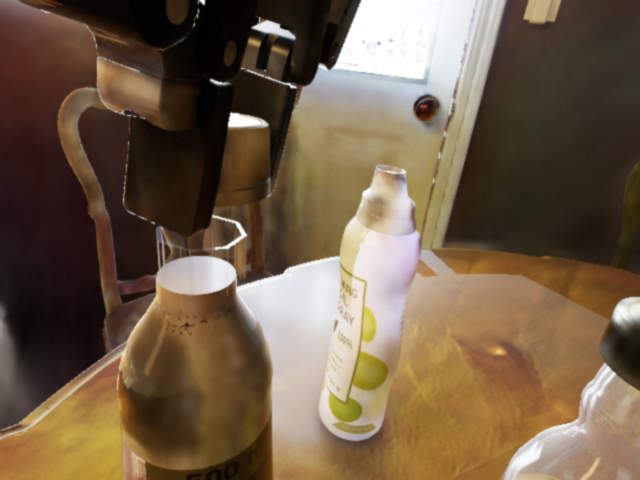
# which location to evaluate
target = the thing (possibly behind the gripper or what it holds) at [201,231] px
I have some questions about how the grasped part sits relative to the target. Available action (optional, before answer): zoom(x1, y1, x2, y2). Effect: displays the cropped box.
zoom(100, 110, 320, 330)
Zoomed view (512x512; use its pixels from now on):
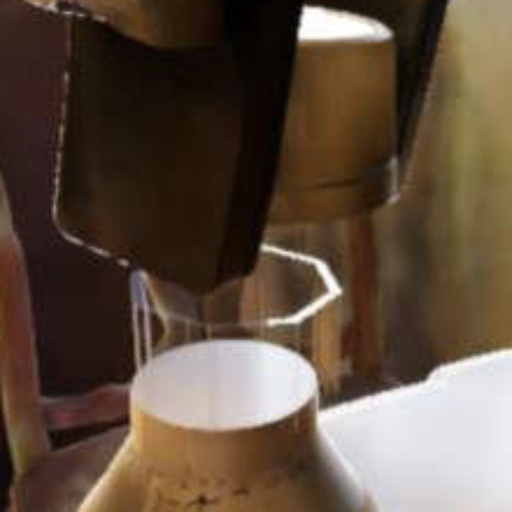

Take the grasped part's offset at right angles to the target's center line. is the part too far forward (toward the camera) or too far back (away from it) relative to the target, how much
too far forward, 2.4 mm

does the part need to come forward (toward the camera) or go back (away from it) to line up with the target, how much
back, 2.4 mm

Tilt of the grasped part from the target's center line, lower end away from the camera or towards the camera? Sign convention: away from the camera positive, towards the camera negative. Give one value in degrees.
-1
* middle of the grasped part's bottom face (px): [264, 181]
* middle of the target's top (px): [236, 282]
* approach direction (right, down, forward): [-0.11, 0.90, 0.42]
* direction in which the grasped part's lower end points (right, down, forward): [-0.09, 0.91, 0.40]
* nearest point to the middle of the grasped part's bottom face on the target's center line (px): [235, 175]
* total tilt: 1°
